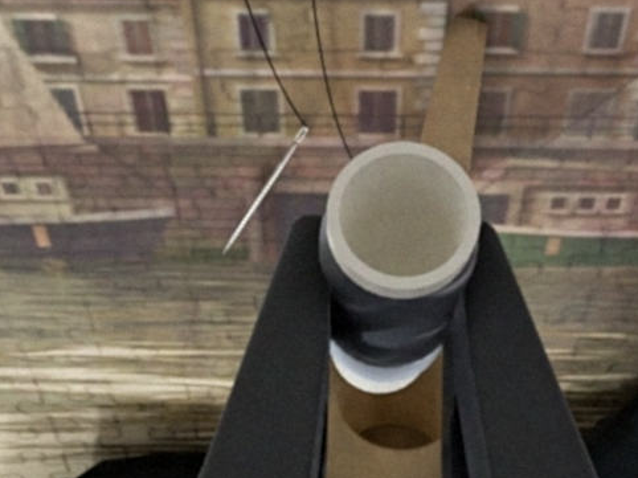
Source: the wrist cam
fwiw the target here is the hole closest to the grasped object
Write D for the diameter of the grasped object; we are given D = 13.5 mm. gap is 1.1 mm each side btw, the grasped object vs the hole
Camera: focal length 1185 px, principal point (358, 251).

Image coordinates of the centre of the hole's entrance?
(399, 393)
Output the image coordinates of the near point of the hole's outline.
(395, 449)
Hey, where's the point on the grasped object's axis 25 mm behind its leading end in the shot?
(388, 295)
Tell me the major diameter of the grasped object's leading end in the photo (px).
98
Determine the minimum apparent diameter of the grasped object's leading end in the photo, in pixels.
96
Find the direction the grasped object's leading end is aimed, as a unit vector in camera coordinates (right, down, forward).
[-0.02, 0.26, 0.97]
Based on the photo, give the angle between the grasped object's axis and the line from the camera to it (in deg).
10.9
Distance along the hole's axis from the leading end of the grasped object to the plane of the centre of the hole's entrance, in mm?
9.3 mm
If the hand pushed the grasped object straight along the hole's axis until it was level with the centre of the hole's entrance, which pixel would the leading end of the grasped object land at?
(377, 386)
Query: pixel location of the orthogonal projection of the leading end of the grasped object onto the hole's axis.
(403, 351)
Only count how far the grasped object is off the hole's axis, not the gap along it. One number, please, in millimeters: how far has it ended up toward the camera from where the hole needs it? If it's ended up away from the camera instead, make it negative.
-0.9 mm
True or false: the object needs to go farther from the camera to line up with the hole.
False
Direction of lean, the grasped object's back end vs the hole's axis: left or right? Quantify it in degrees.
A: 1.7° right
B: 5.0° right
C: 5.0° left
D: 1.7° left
A
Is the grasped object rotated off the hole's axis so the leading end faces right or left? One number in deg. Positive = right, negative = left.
-1.7
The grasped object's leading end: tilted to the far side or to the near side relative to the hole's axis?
far side
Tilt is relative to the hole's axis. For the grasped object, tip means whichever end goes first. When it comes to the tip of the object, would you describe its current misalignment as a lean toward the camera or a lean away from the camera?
Away
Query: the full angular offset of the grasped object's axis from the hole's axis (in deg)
23.9
